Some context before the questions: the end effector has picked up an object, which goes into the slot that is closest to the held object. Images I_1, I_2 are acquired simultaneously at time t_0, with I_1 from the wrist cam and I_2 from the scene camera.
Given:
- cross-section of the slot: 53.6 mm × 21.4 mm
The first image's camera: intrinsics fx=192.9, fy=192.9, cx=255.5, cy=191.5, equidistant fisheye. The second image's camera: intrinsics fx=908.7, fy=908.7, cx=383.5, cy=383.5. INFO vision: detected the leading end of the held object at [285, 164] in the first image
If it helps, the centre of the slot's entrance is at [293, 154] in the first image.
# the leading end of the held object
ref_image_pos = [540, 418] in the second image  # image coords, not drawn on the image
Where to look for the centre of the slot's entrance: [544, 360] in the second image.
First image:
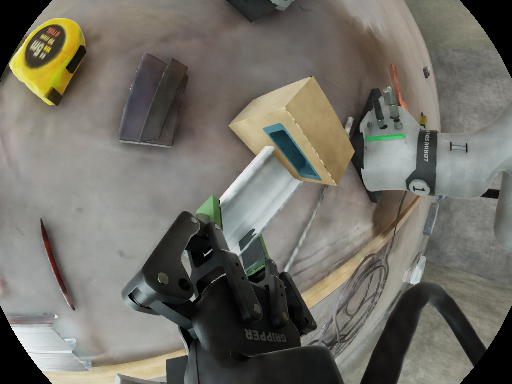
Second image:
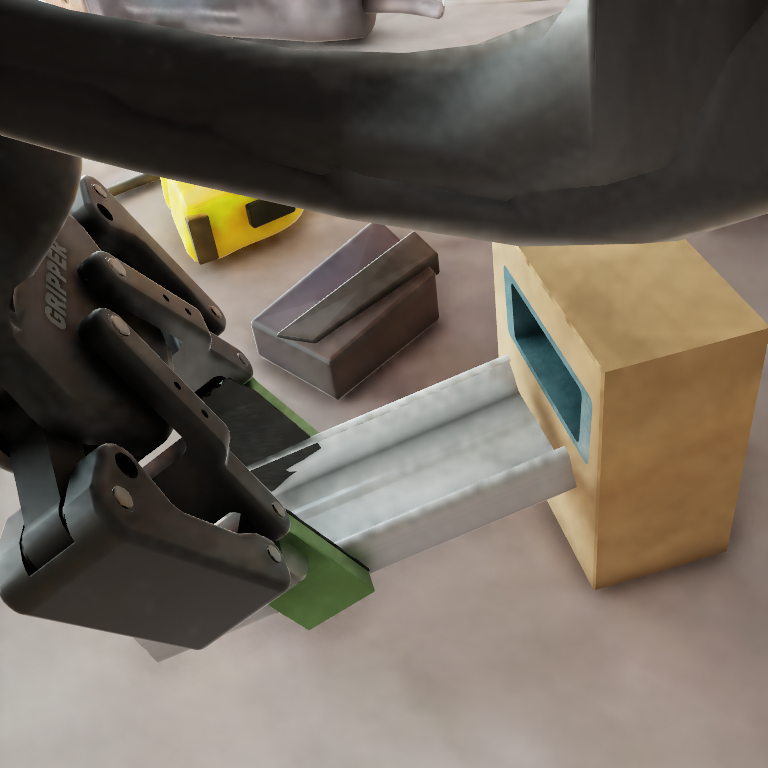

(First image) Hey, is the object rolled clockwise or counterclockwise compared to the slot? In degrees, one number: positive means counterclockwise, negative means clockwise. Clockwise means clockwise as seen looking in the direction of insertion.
3
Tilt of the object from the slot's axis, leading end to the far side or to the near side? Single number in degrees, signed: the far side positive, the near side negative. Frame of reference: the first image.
-9
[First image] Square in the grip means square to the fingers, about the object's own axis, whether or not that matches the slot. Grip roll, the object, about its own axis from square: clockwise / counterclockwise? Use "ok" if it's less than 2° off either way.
Counterclockwise
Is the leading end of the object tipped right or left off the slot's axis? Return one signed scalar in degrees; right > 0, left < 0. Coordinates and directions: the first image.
5
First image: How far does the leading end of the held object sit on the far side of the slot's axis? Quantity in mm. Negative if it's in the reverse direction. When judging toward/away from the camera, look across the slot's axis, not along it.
17
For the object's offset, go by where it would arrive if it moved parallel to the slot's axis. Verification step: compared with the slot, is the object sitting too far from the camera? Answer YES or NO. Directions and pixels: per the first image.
YES
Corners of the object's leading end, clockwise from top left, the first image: [264, 145], [272, 146], [304, 182], [294, 179]
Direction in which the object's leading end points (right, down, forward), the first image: [0.65, -0.76, 0.07]
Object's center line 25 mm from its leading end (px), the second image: [462, 451]
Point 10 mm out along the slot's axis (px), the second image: [511, 369]
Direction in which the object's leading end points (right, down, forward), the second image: [0.92, -0.39, -0.01]
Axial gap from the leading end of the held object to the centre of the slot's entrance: 4 mm
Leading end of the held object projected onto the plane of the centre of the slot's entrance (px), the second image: [555, 414]
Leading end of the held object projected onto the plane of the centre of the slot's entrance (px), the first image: [287, 160]
